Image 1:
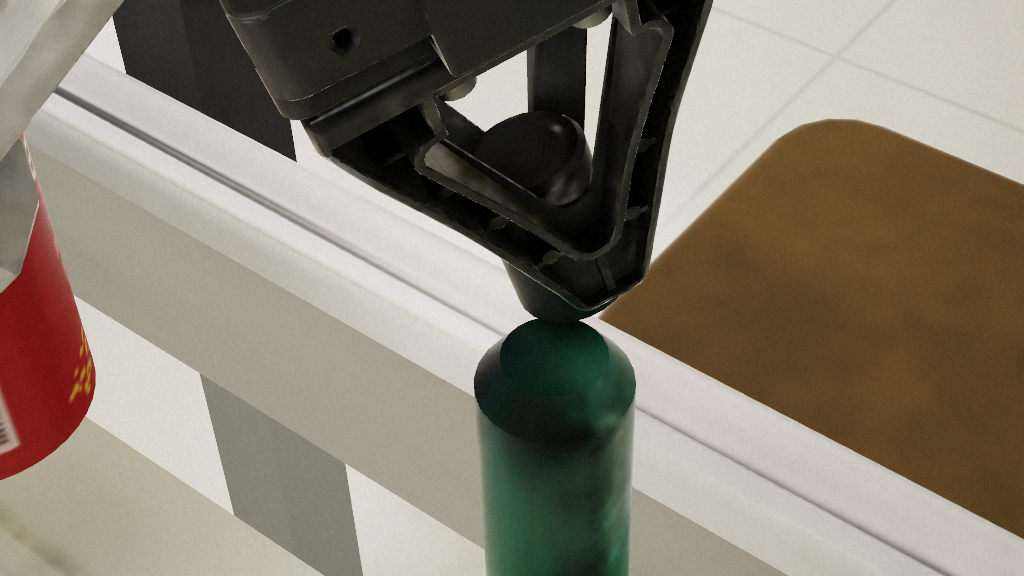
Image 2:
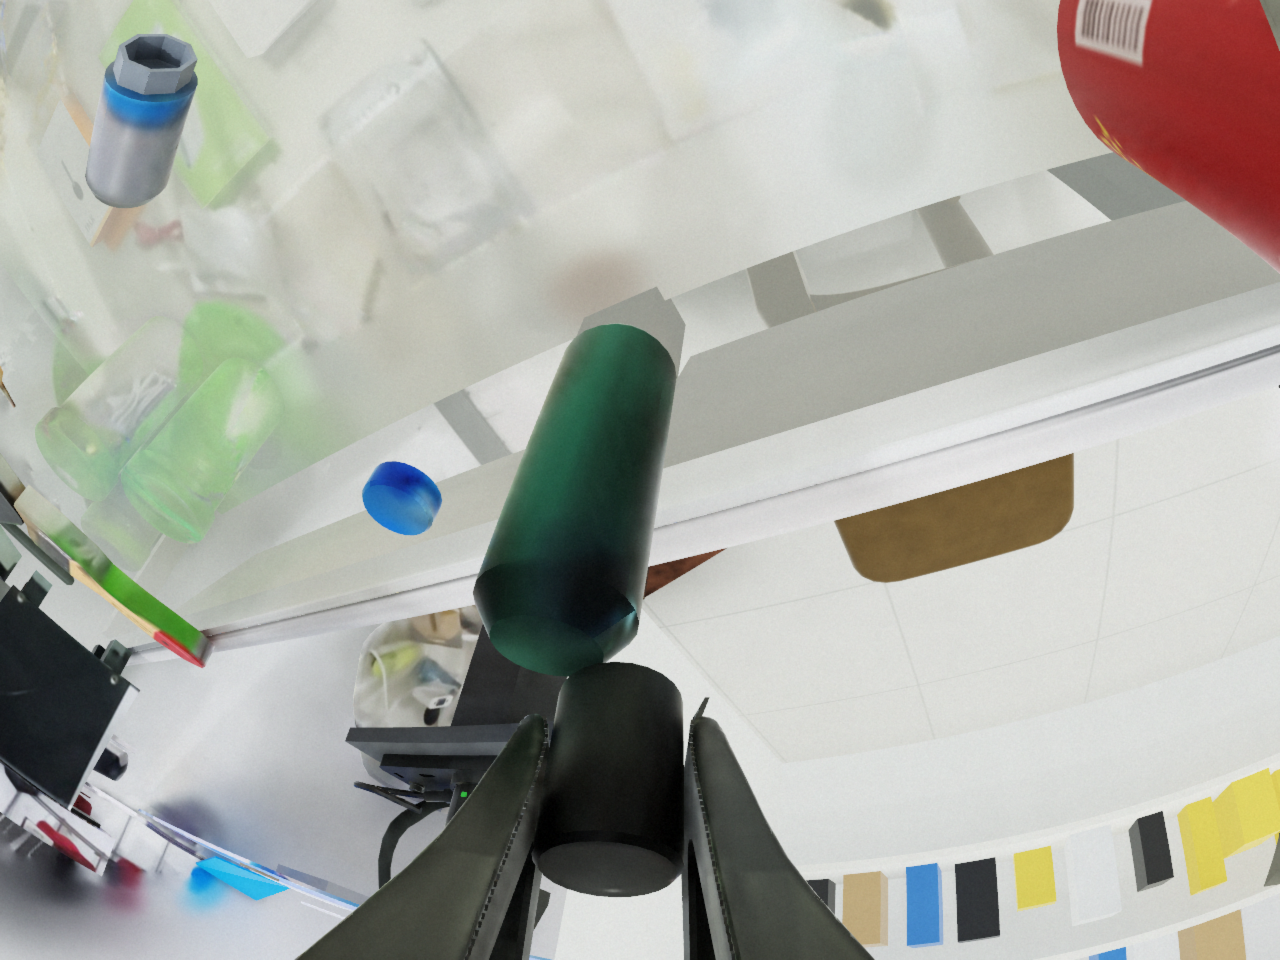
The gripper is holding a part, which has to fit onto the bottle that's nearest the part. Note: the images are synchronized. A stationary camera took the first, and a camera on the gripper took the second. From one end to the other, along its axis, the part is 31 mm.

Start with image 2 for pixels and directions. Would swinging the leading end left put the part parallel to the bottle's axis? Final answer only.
No

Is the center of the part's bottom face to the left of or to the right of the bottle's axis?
Right

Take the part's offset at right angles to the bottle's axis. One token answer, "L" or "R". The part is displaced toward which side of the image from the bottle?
R

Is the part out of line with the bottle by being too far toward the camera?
No

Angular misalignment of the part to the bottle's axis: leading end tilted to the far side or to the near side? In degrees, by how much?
15° to the far side

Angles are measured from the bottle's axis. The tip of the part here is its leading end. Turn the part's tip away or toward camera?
toward
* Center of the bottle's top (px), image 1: (554, 355)
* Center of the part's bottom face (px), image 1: (573, 277)
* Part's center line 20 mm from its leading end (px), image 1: (542, 199)
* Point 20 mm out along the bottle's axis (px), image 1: (553, 272)
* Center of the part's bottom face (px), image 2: (620, 704)
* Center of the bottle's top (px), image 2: (545, 648)
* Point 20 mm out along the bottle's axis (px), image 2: (517, 761)
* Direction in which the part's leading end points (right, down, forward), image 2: [0.04, -0.49, 0.87]
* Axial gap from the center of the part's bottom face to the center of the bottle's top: 4 mm
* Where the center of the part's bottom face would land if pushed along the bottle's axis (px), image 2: (623, 685)
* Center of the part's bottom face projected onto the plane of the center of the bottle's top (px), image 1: (573, 292)
